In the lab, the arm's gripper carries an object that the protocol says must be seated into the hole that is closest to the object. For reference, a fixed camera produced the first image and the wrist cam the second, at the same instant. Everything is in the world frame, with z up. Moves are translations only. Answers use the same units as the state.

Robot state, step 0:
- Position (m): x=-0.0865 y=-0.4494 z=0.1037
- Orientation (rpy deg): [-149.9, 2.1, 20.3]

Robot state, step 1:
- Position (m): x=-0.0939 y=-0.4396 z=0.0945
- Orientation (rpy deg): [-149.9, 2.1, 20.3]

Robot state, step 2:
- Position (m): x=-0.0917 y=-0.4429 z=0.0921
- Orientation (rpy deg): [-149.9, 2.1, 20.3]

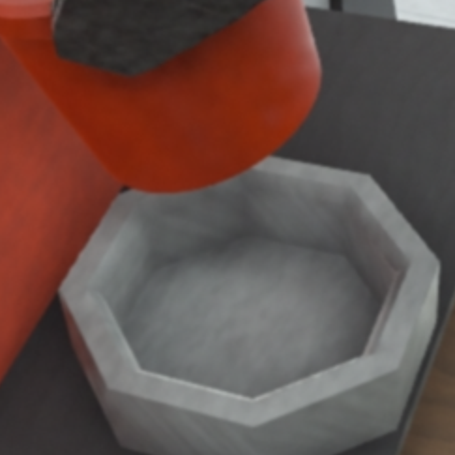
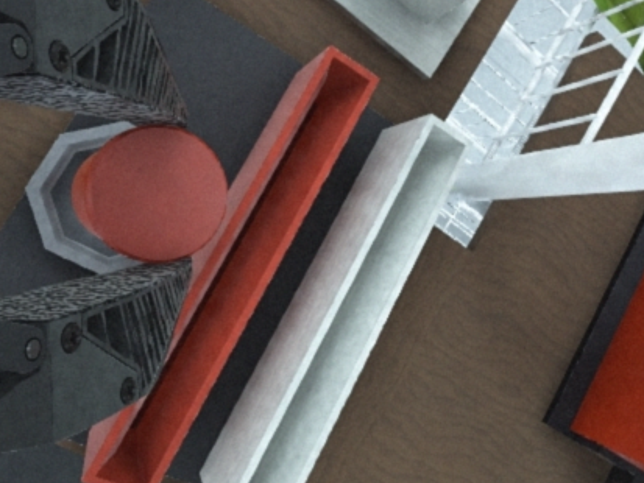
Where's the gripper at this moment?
x=-0.0917 y=-0.4429 z=0.0921
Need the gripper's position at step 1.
x=-0.0939 y=-0.4396 z=0.0945
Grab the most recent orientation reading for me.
[-149.9, 2.1, 20.3]
